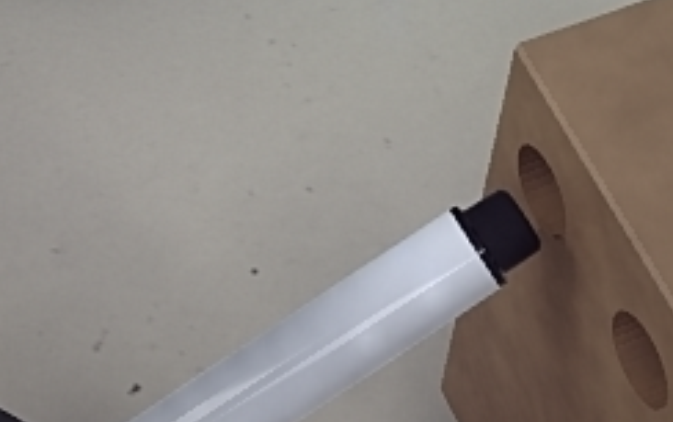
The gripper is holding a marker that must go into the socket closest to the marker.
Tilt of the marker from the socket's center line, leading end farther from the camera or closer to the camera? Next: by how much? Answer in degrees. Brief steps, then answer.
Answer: If it were straight, the marker would be seen about 70° from end-on
It's seen about 88° from end-on
Its back end leans 88 - 70 = 18° farther from the camera, so its leading end points closer to the camera
=> closer, 18 deg
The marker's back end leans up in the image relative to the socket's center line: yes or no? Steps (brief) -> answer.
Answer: Leading end at [524, 216]
30 mm back along its center line: [269, 384]
If it were straight, that would be at [239, 324]
The difference has a component of 69.2 px down in the image
At about 10.47 px/mm, that's 69.2 / 10.47 = 6.6 mm
Its back end leans asin(6.6 / 30) = 13° that way, so its leading end points up in the image
=> no
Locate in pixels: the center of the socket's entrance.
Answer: [541, 192]
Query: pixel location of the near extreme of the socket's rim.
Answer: [558, 185]
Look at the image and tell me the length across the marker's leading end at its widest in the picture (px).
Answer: 74 px
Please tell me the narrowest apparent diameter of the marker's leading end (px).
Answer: 2 px
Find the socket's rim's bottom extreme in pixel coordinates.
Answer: [559, 239]
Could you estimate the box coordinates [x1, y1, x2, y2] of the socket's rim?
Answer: [517, 144, 566, 239]
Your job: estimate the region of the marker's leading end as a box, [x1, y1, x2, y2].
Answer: [503, 185, 545, 247]
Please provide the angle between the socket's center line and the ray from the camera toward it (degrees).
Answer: 69 deg
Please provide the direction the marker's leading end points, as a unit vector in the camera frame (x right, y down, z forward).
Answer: [0.83, -0.55, 0.01]
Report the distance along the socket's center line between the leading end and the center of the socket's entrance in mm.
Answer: 3.9 mm
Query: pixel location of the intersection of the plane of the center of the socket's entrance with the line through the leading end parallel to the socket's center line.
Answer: [558, 203]
